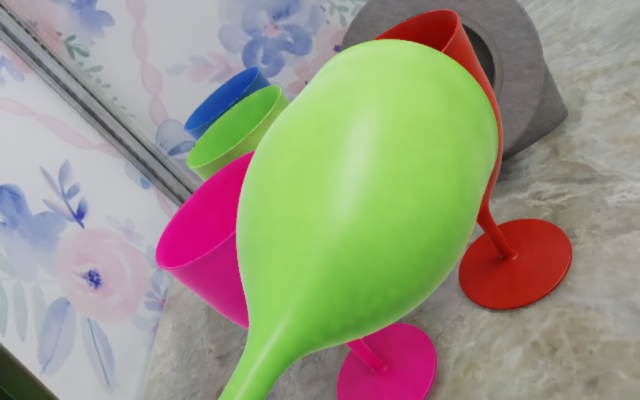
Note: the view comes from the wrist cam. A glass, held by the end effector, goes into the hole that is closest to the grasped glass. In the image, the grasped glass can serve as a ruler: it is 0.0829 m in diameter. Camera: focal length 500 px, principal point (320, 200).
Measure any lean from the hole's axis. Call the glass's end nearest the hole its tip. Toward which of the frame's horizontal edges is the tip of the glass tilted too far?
Toward the top edge
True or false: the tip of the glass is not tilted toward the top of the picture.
False
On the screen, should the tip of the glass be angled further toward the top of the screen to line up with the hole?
No
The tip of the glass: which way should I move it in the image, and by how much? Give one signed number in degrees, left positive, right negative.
5.7°
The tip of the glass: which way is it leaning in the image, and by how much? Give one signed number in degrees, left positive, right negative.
-5.7°
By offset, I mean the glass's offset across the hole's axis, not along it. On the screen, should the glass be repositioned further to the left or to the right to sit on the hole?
It should be repositioned further to the right.
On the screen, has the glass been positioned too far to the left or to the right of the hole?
It has been positioned too far to the left.
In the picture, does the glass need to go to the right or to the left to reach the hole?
It needs to go to the right.
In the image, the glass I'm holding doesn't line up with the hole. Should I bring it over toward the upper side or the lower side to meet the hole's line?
upper
